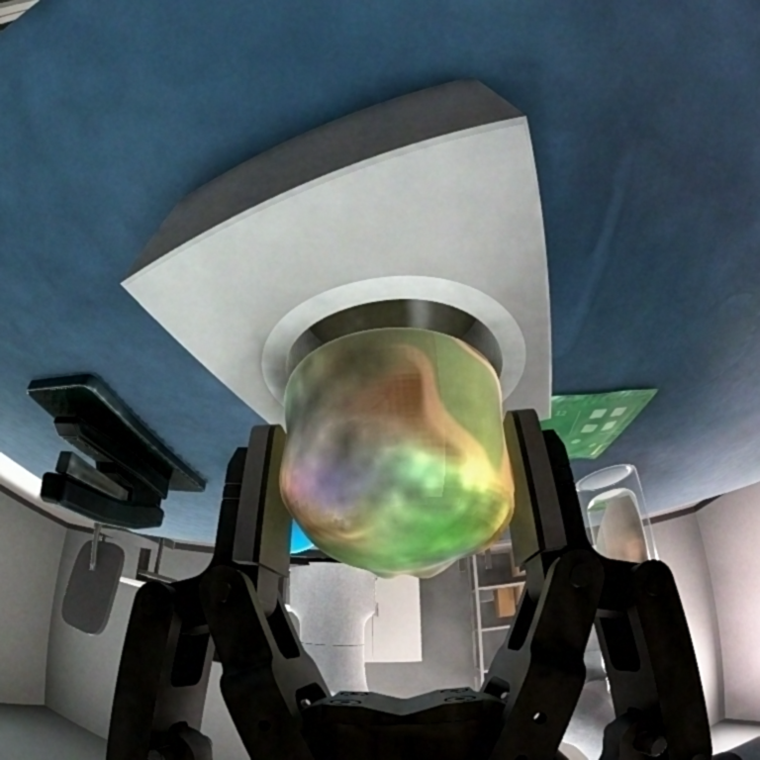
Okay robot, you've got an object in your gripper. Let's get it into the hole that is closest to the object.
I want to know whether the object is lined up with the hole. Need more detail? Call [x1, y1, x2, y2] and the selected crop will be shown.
[170, 170, 620, 620]
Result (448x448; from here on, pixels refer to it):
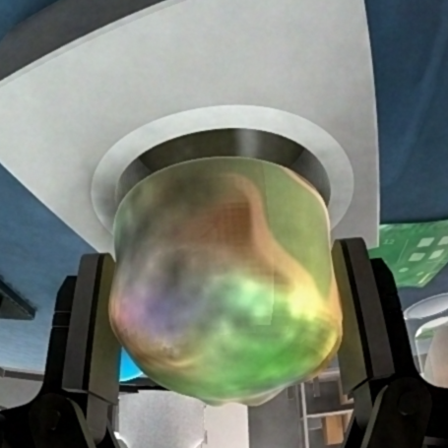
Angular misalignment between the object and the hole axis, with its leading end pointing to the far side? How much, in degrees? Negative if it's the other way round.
+0.9
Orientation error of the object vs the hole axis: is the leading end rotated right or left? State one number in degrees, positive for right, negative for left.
-0.4
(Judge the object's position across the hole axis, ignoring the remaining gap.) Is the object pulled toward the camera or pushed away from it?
pushed
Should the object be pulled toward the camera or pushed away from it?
pulled
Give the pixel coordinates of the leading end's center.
[220, 224]
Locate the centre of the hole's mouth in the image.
[223, 208]
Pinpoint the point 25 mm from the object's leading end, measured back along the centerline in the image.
[223, 302]
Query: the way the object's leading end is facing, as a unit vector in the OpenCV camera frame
[-0.02, -0.79, 0.61]
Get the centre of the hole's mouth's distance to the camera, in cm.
11.1 cm
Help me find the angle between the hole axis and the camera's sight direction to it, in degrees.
53.4
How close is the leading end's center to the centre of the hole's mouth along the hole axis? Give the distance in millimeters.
2.6 mm
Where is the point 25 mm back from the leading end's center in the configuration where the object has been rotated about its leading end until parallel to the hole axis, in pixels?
[223, 303]
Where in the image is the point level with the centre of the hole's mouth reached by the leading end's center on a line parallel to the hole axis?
[220, 217]
